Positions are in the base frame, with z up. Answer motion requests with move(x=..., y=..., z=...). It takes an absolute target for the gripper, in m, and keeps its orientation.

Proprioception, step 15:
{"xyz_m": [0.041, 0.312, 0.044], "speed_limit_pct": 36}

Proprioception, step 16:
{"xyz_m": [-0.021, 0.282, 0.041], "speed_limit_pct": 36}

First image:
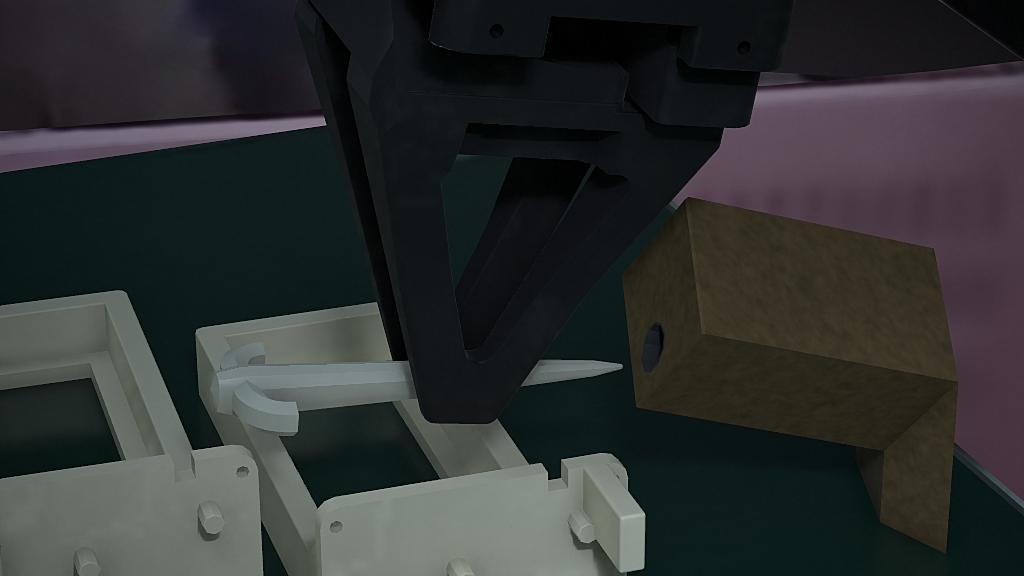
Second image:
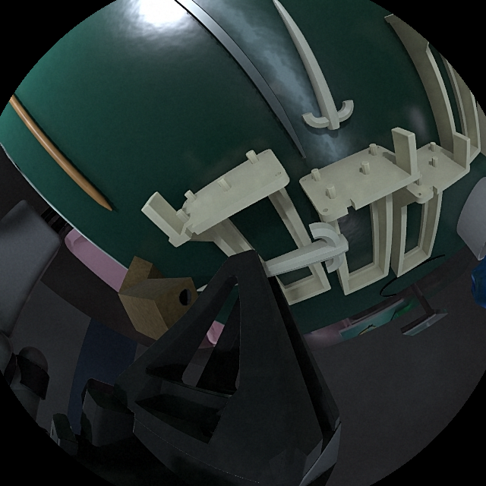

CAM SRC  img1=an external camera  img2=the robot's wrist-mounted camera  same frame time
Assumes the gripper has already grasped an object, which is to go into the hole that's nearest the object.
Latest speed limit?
36%
